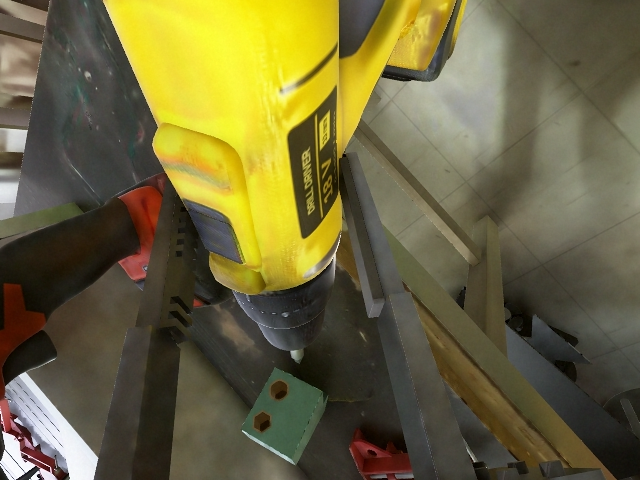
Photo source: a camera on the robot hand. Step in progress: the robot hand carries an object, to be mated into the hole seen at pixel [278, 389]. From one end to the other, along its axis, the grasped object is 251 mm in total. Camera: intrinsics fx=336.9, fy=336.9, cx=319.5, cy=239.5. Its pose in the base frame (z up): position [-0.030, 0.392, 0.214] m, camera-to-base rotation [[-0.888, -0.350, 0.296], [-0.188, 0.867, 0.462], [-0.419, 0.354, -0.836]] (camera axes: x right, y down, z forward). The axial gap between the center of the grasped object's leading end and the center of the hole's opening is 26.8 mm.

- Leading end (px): [299, 362]
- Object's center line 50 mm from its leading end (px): [293, 336]
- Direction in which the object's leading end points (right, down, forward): [0.02, 0.63, 0.78]
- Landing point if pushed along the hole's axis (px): [301, 373]
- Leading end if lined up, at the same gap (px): [275, 379]
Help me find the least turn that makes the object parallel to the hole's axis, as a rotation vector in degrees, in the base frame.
[0, 0, 0]
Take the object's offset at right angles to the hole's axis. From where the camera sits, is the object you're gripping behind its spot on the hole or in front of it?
Behind
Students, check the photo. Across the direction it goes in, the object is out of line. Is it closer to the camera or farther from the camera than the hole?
Farther
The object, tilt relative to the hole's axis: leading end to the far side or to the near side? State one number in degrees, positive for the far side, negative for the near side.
0
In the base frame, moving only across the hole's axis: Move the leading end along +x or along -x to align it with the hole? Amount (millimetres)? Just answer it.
+x, 9.7 mm
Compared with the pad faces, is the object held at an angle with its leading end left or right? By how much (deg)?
Right, 1°
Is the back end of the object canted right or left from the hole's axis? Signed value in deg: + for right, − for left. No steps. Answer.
0
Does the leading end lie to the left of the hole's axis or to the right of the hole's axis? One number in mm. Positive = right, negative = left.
+20.7
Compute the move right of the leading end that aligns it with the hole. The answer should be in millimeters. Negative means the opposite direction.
-20.7
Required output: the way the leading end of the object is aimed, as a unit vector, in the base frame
[-0.01, 0.90, -0.44]
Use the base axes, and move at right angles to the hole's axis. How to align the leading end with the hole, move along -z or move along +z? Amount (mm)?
+z, 17.4 mm
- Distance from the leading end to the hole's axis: 21.6 mm
